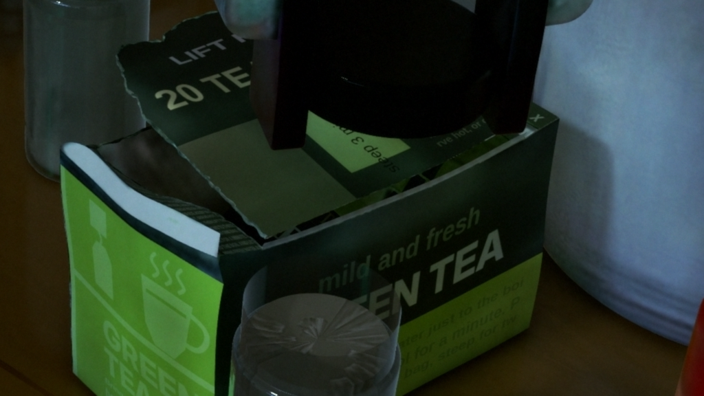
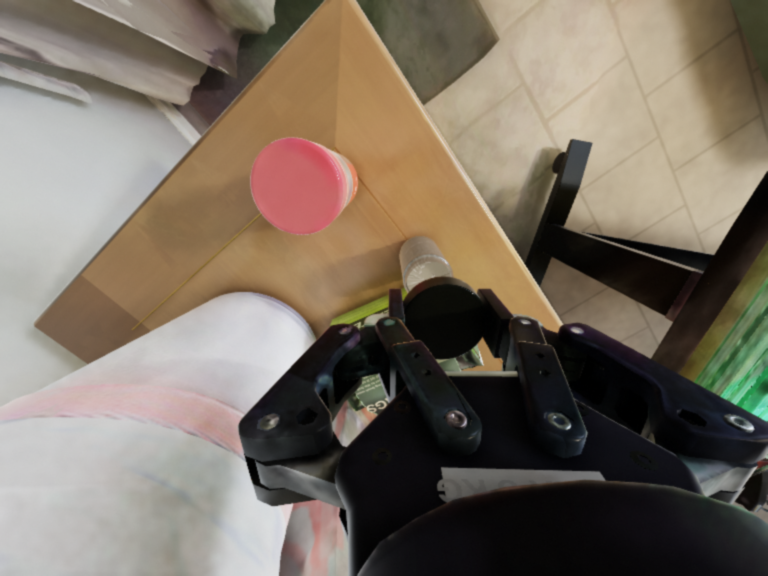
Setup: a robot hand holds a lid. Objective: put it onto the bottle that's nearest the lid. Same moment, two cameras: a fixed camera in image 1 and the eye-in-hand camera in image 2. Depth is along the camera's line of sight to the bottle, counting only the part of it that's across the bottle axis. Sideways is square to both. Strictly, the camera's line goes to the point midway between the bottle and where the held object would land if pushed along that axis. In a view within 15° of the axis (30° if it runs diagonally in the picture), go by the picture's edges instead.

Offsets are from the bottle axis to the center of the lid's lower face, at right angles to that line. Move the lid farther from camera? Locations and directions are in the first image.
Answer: Yes
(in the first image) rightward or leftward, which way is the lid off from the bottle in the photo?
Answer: rightward
